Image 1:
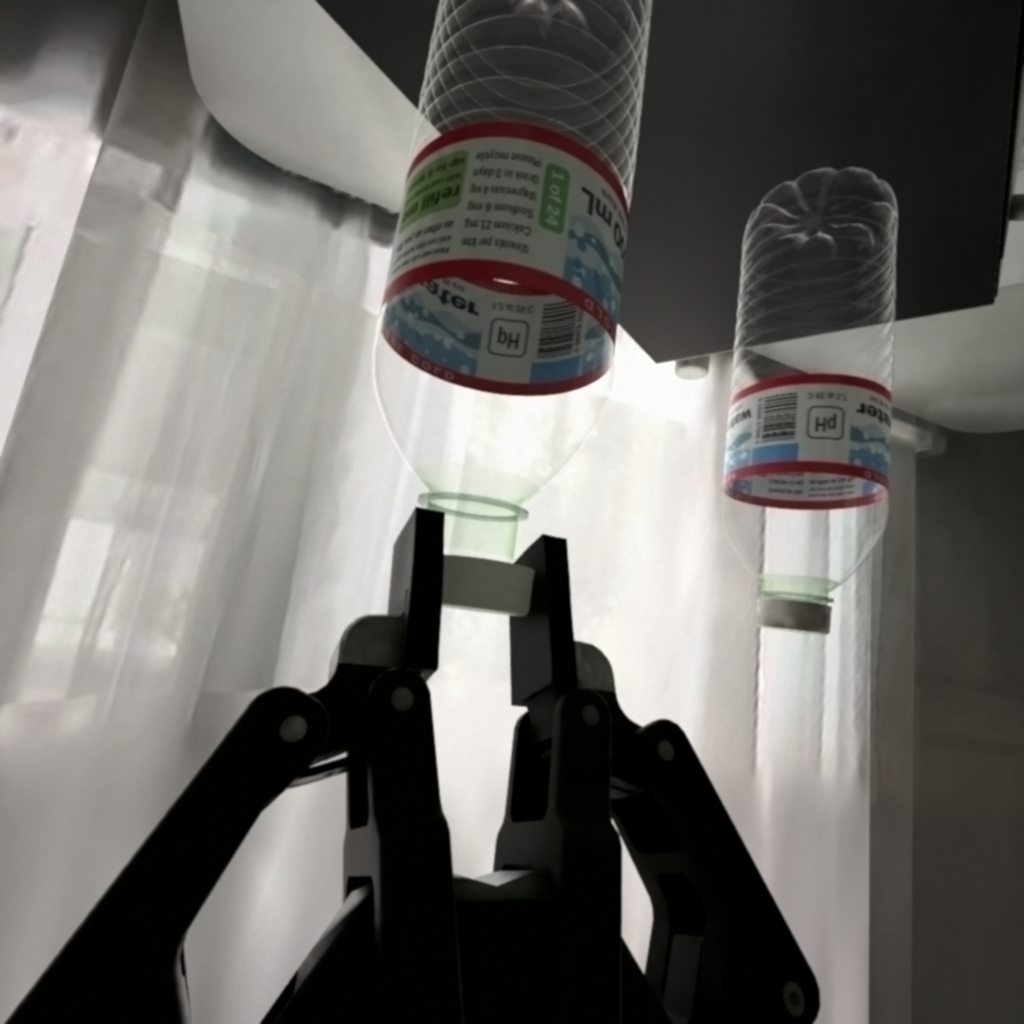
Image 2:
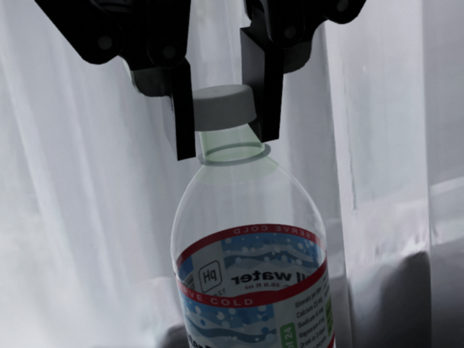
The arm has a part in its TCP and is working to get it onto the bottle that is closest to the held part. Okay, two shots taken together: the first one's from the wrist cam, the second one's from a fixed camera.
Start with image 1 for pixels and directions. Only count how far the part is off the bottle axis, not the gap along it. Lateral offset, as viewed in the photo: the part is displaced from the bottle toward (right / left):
Right

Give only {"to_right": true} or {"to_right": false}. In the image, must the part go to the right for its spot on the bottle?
{"to_right": false}

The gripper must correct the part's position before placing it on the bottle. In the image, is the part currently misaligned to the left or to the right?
To the right
